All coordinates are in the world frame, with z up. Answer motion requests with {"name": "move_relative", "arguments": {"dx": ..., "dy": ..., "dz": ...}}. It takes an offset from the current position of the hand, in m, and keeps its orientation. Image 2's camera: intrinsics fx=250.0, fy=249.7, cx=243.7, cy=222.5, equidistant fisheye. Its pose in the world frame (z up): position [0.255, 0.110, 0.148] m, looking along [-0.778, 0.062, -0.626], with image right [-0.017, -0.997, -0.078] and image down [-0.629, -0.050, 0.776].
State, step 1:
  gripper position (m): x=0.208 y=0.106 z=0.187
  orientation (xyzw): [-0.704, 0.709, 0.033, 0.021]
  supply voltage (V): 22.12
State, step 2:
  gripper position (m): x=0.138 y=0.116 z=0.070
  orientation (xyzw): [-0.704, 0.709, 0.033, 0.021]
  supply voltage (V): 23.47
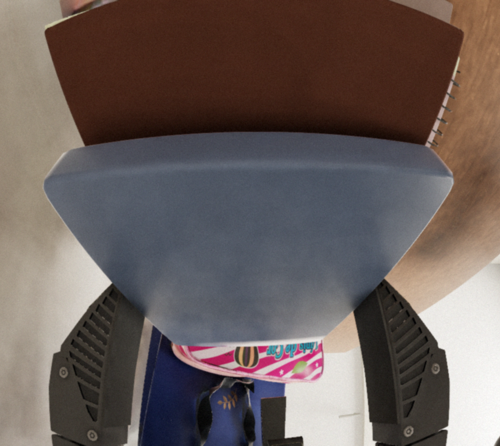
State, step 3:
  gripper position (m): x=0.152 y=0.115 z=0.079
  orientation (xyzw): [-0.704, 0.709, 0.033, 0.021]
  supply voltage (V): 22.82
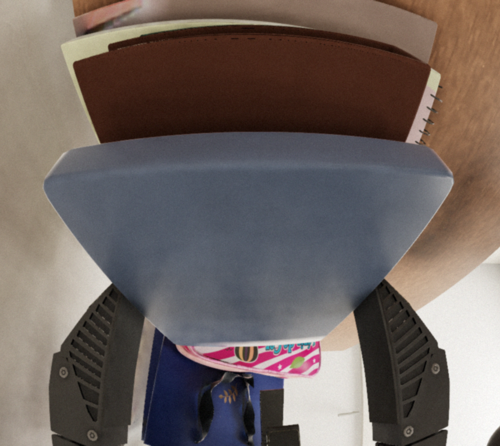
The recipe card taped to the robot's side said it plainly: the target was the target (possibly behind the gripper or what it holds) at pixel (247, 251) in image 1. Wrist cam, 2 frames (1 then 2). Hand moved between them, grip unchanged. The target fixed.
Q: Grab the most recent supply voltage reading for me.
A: 22.82 V
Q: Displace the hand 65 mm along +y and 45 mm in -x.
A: {"name": "move_relative", "arguments": {"dx": -0.045, "dy": 0.065, "dz": 0.000}}
